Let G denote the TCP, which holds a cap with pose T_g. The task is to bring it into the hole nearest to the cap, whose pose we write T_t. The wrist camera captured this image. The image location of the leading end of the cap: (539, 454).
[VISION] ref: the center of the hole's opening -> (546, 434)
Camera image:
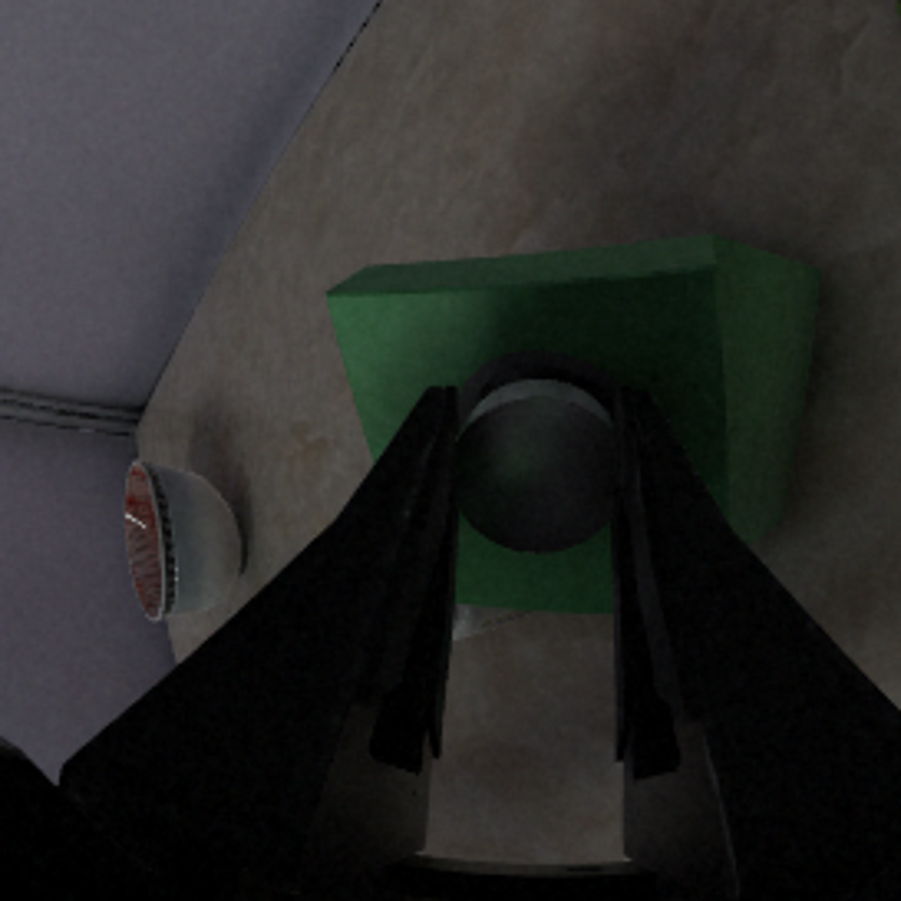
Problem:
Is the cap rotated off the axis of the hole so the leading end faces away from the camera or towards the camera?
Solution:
away
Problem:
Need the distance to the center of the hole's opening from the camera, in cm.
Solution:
12.1 cm
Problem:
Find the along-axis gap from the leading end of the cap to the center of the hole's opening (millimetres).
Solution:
7.2 mm
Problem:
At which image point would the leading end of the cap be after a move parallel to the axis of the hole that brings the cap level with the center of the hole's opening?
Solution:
(547, 433)
